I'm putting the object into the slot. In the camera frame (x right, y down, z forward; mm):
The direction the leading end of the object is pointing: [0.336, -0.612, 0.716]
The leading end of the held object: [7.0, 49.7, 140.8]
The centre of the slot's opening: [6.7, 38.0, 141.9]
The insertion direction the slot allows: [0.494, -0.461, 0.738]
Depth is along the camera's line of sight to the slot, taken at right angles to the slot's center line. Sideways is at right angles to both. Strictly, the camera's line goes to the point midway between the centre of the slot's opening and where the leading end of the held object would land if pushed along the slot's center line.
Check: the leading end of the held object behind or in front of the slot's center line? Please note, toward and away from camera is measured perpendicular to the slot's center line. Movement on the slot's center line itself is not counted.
behind

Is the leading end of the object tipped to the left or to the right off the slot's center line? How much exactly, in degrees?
11.9° left

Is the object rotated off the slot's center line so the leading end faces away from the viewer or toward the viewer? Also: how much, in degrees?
4.2° toward

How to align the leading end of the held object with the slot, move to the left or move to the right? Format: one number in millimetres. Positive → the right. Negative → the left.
-6.8
